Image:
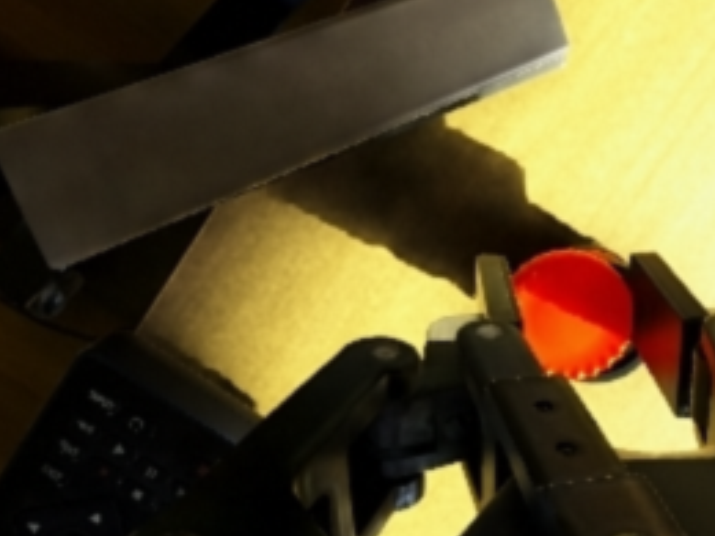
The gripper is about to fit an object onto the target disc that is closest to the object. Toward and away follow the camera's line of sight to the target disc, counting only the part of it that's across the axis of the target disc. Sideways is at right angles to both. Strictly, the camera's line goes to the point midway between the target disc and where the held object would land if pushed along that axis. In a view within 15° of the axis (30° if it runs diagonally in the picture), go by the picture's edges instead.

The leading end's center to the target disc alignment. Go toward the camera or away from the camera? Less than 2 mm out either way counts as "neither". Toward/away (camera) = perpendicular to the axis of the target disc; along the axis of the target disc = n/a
Away
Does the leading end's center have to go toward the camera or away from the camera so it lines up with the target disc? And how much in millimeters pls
Away, 8.0 mm
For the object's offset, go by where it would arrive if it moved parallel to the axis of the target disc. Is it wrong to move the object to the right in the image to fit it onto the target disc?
No
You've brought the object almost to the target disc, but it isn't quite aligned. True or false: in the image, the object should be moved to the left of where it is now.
False
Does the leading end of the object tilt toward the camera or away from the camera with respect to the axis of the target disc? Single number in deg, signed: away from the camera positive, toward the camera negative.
-3
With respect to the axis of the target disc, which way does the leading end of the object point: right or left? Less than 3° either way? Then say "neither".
neither
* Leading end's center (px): (563, 310)
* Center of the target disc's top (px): (596, 324)
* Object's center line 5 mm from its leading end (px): (567, 318)
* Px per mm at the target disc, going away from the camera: 3.8
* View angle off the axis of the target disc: 24°
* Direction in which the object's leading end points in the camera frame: [-0.01, -0.21, 0.98]
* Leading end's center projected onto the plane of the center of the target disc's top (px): (561, 307)
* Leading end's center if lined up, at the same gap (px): (598, 327)
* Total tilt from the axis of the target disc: 3°
